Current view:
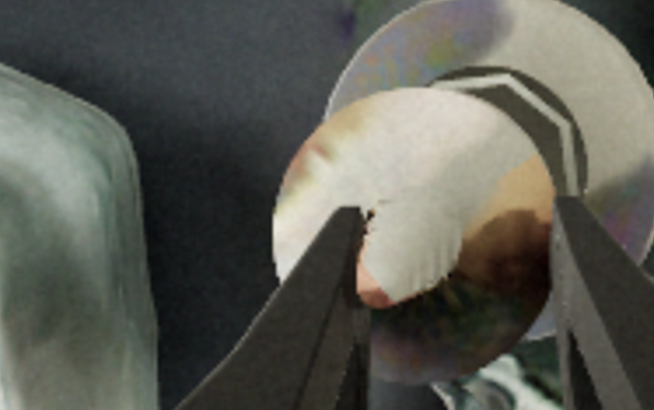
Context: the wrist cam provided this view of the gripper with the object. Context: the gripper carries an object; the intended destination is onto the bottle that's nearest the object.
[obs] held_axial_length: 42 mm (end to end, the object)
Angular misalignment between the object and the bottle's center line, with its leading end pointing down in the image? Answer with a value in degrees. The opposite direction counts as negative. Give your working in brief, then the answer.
Leading end at [426, 218]
30 mm back along its center line: [396, 261]
If it were straight, that would be at [393, 252]
The difference has a component of 8.3 px down in the image
At about 9.45 px/mm, that's 8.3 / 9.45 = 0.9 mm
Its tail end leans asin(0.9 / 30) = 2° that way, so its leading end points up in the image
So: -2

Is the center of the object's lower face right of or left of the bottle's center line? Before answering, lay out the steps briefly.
Leading end at [426, 218], bottle at [480, 172]
Gap along the axis ≈ 12.3 mm
Pushed straight on, it lands at [435, 208]
Its miss has a component of 44.7 px left
Scale that way ≈ 6.4 px/mm
Offset = 44.7 / 6.4 = 7.0 mm
So: Left

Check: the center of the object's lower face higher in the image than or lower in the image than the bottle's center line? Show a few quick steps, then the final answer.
Leading end at [426, 218], bottle at [480, 172]
Gap along the axis ≈ 12.3 mm
Pushed straight on, it lands at [435, 208]
Its miss has a component of 36.1 px down in the image
Scale that way ≈ 6.55 px/mm
Offset = 36.1 / 6.55 = 5.5 mm
So: Lower
